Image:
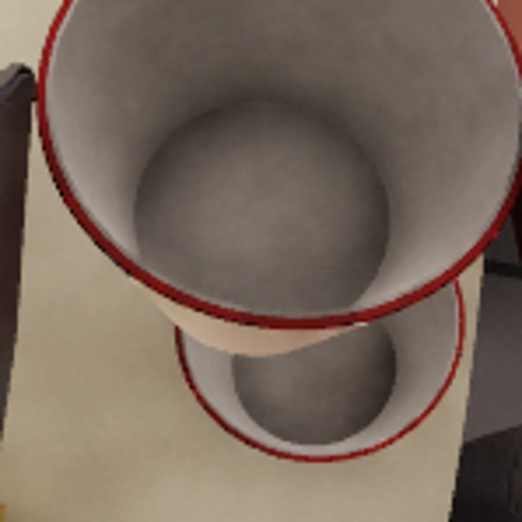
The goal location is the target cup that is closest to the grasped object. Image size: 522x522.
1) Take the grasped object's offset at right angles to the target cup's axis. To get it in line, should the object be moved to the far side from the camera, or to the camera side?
To the camera side, 3 mm.
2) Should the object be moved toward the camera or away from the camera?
toward the camera
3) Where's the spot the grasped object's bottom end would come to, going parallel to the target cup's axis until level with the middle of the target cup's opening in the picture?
(261, 305)
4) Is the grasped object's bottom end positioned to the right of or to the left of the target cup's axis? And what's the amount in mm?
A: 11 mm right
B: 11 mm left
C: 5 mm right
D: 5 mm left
B
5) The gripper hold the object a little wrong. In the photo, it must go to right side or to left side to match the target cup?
Right side
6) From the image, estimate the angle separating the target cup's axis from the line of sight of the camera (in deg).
17
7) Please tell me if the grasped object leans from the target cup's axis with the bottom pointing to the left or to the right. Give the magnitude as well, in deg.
6° left
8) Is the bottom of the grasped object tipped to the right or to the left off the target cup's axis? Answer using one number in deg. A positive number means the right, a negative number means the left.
-6
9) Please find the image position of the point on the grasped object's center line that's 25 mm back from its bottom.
(270, 179)
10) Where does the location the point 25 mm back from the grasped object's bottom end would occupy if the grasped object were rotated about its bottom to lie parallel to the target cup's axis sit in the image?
(249, 175)
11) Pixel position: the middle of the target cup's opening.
(320, 318)
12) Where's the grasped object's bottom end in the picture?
(256, 246)
